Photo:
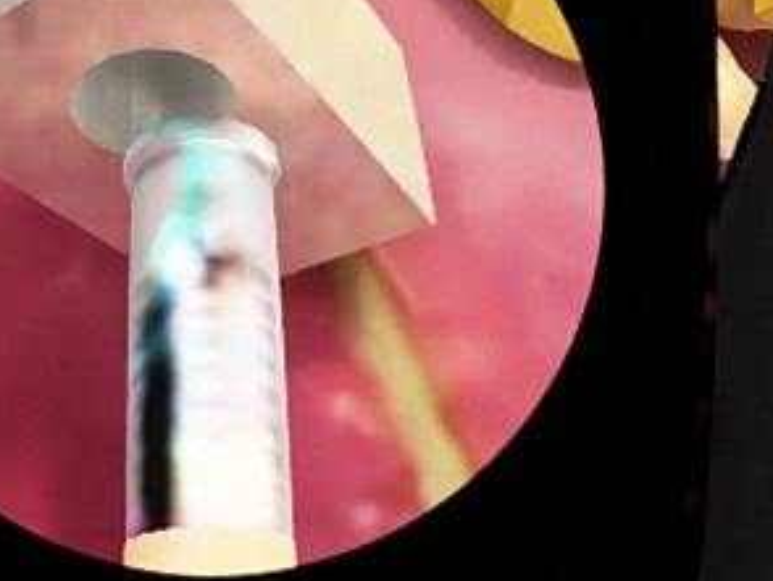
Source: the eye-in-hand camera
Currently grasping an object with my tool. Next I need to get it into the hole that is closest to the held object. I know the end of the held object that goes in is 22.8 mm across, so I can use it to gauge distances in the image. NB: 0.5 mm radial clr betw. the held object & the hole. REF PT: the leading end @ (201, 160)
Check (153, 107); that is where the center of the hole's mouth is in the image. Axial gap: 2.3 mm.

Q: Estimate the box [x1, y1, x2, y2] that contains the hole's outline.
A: [69, 48, 239, 158]
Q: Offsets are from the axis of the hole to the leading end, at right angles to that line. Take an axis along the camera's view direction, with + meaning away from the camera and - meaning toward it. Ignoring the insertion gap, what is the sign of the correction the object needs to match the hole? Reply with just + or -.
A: -
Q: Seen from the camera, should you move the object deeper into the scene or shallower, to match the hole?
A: Shallower
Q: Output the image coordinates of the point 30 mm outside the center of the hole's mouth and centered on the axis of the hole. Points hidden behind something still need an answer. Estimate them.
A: (152, 289)
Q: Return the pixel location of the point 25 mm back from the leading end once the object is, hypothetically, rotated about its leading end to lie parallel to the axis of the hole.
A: (205, 306)
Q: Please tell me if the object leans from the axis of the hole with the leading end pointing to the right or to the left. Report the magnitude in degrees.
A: 0 degrees
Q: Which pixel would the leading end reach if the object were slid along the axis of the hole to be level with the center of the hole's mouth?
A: (200, 148)
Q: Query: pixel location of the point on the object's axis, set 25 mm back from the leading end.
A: (204, 306)
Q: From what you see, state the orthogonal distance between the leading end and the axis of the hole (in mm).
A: 12.0
